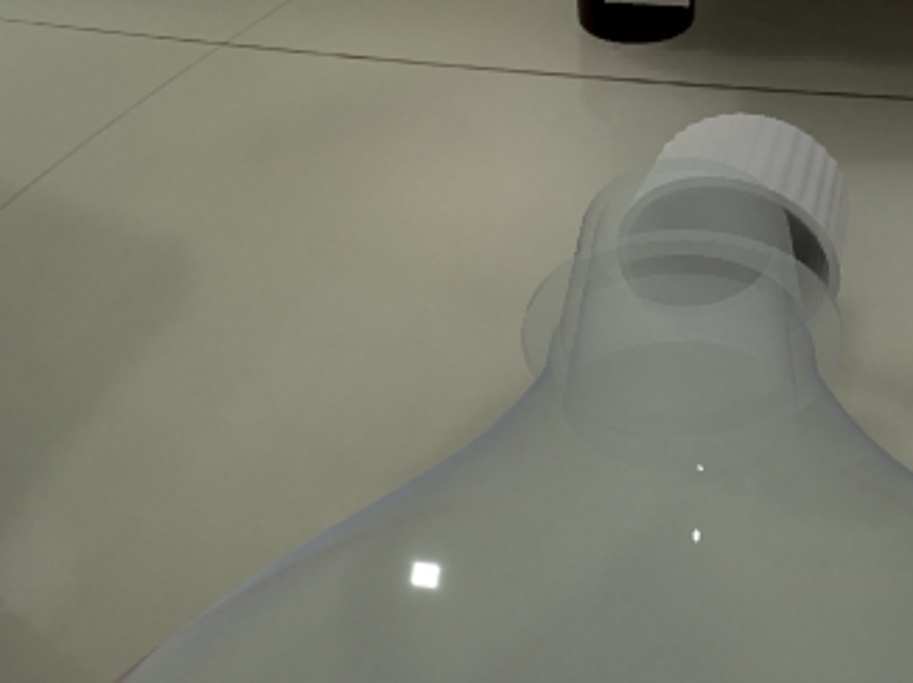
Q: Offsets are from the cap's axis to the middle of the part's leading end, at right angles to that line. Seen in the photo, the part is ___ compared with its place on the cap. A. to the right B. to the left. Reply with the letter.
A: B
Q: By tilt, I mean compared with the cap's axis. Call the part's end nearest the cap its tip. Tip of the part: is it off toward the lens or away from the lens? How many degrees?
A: Away from the lens, 4°
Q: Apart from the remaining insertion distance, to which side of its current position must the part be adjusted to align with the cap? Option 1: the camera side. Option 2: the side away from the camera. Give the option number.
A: 2
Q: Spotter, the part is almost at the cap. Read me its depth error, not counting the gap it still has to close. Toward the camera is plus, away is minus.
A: +7 mm
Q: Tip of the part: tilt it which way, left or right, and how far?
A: 15° to the right
